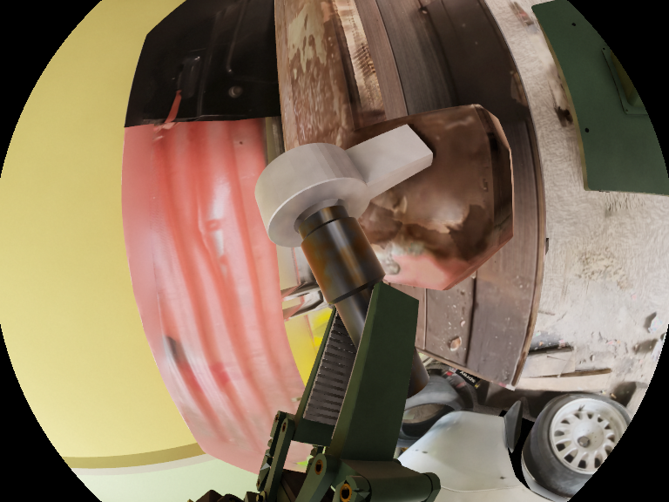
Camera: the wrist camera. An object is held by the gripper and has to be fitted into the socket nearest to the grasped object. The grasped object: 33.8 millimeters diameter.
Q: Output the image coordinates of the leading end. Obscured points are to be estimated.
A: (320, 217)
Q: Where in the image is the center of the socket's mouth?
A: (321, 217)
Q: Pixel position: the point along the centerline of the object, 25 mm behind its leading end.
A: (340, 256)
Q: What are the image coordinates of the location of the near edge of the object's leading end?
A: (316, 208)
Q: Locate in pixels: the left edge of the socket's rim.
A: (295, 230)
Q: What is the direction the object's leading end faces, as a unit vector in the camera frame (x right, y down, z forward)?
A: [-0.44, -0.88, 0.21]
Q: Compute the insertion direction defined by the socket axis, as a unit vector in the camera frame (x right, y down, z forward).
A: [-0.41, -0.85, 0.33]
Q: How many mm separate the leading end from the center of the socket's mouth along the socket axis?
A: 2.8 mm
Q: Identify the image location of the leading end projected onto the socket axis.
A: (323, 221)
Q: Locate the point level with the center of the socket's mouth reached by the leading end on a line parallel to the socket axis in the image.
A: (318, 213)
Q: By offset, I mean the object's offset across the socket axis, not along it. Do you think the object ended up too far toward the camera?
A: Yes
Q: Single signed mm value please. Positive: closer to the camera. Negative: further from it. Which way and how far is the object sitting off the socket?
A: 6.6
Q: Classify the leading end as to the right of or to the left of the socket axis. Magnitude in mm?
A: 0.3 mm left
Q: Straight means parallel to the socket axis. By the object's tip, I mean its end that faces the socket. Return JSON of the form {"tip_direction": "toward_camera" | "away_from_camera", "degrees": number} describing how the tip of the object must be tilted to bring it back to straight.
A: {"tip_direction": "away_from_camera", "degrees": 7.4}
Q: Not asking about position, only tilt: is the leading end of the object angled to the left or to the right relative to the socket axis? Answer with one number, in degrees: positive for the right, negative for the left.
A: -0.9
